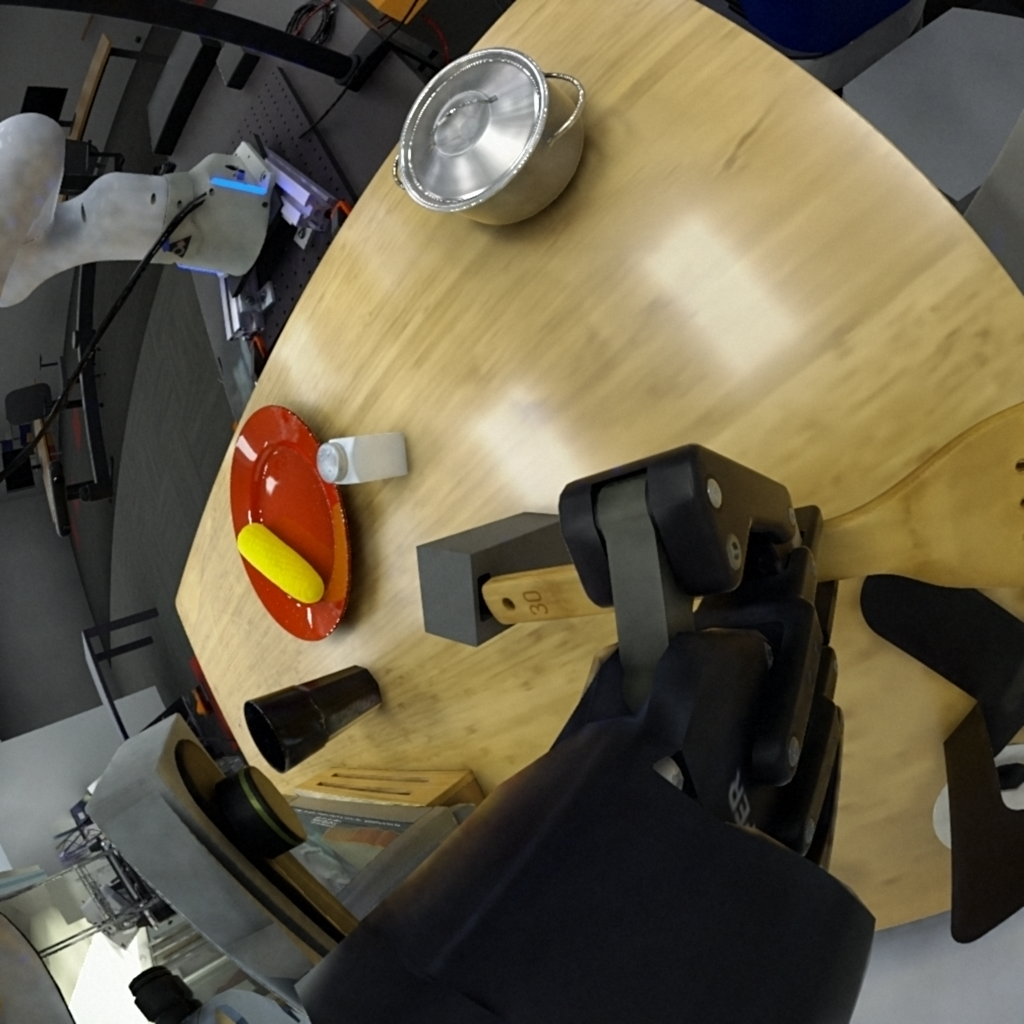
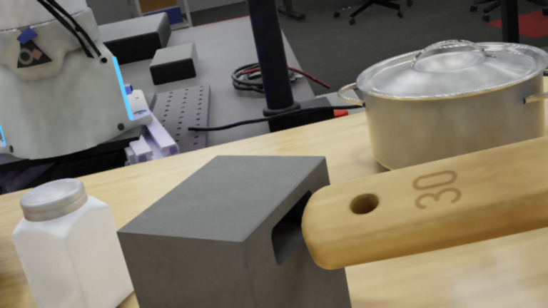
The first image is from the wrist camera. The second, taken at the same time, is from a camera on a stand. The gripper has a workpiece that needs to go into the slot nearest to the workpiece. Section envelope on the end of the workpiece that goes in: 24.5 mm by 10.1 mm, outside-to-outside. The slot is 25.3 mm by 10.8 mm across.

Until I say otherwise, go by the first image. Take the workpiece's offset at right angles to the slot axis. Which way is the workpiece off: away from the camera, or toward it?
away

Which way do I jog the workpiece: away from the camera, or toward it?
toward

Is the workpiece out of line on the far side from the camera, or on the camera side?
On the far side from the camera, 1 mm.

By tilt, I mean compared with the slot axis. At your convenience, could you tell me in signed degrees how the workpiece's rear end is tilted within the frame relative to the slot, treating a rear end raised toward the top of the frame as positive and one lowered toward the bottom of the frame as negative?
+13°

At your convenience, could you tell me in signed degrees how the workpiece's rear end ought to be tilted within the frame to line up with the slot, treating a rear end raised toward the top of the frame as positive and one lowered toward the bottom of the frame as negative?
-13°

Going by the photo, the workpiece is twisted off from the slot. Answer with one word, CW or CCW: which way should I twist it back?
CW

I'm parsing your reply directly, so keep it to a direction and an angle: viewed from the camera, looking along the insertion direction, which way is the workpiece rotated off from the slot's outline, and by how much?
counterclockwise 15°

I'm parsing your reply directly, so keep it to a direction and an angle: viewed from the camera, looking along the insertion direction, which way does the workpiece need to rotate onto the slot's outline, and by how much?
clockwise 15°

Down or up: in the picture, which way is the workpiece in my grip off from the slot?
down

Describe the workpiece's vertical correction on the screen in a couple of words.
Move it up

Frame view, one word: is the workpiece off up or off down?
down

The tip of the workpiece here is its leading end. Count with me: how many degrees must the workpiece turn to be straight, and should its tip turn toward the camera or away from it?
14 degrees, toward the camera.

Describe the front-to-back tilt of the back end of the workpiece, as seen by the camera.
Leaning toward the camera
